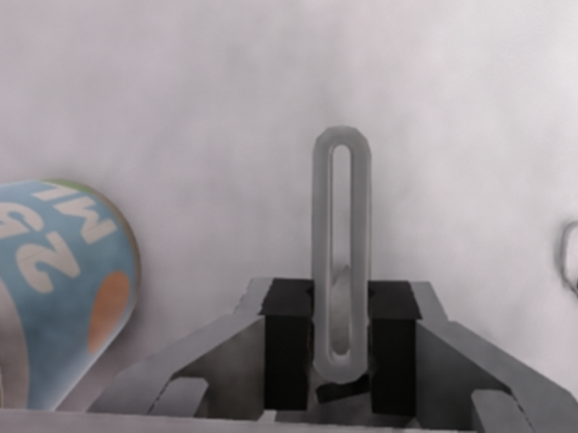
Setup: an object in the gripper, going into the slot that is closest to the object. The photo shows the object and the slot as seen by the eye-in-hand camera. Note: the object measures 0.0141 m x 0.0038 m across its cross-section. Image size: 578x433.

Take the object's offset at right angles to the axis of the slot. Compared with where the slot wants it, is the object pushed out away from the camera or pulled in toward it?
Pulled in

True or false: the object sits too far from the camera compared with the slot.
False

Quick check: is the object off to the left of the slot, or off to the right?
It's off to the left.

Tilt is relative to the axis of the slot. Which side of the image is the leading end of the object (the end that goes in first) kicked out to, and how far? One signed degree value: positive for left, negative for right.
16°
